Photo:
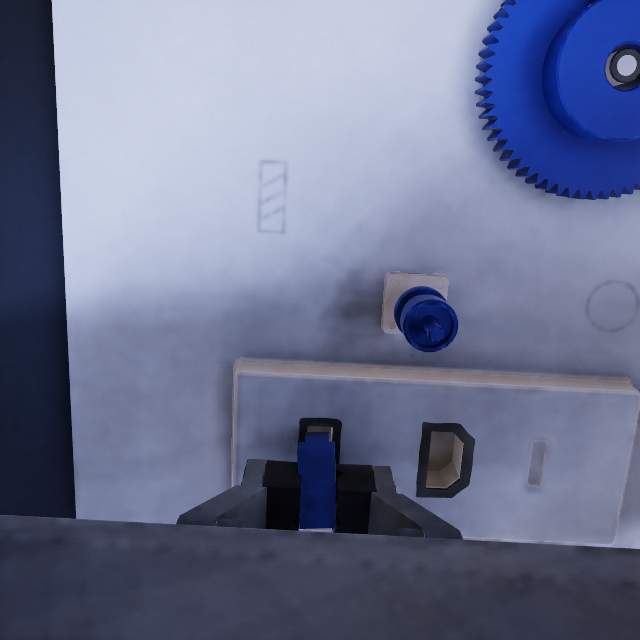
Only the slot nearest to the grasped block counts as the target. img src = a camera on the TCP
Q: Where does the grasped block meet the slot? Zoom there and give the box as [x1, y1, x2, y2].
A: [230, 390, 390, 550]
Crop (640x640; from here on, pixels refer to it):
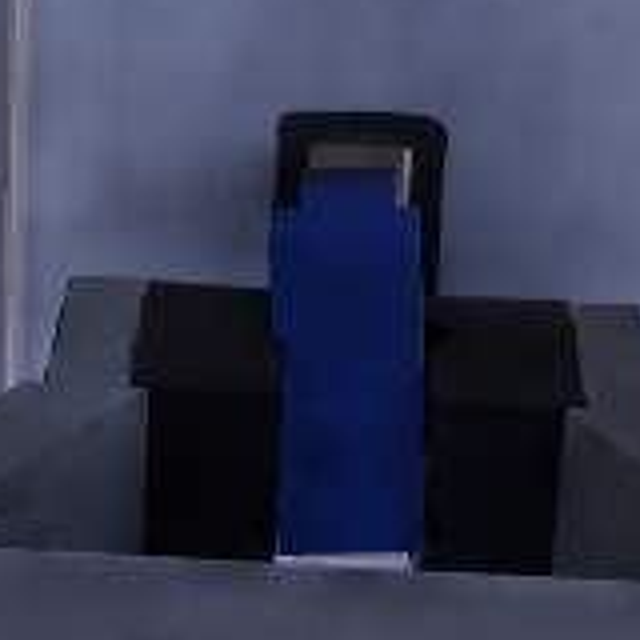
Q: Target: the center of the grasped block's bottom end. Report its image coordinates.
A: (351, 286)
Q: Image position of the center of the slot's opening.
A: (354, 268)
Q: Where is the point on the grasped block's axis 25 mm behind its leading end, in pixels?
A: (351, 478)
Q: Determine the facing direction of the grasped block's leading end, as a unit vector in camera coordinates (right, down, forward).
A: [0.00, -0.25, 0.97]
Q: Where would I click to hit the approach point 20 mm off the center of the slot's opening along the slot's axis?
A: (353, 407)
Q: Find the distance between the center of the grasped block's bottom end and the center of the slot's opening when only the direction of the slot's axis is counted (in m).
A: 0.004 m
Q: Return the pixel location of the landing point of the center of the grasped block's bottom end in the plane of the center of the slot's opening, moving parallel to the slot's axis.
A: (352, 259)
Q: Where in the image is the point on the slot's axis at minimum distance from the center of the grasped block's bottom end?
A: (354, 295)
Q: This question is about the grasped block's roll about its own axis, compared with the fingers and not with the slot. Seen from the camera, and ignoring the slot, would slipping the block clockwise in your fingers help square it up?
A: Yes
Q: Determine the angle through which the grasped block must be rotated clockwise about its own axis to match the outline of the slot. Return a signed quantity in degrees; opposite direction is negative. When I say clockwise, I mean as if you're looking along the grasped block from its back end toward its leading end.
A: +5
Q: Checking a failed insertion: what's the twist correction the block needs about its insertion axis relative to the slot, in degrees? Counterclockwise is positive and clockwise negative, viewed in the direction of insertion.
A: -5°
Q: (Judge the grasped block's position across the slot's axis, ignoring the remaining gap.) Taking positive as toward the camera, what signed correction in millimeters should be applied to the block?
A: -1 mm
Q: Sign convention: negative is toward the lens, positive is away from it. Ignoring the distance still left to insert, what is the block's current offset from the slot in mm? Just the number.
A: -1
